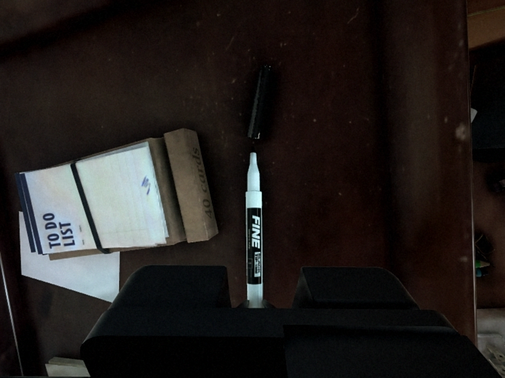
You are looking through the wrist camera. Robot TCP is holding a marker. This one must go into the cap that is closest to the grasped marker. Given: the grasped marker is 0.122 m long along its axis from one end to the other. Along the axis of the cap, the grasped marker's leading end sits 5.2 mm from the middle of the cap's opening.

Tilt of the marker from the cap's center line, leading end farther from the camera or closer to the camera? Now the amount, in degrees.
Hard to tell from this view: probably between 11 degrees farther and 48 degrees farther. A closer look or another angle would help.
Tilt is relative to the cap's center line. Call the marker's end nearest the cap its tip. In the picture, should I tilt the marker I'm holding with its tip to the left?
No
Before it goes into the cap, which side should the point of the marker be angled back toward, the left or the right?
It should be angled back toward the right.
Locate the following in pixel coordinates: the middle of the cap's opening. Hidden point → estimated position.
(253, 138)
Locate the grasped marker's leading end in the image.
(253, 146)
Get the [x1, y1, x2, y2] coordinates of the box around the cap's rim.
[247, 137, 260, 139]
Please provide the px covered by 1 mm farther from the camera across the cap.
0.1
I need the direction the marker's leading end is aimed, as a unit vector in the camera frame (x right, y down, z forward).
[-0.01, -0.99, 0.17]
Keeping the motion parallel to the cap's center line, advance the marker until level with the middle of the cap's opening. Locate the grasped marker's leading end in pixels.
(254, 138)
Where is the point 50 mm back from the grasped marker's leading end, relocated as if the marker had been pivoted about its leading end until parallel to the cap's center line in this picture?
(241, 212)
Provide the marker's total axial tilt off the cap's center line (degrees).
23 degrees
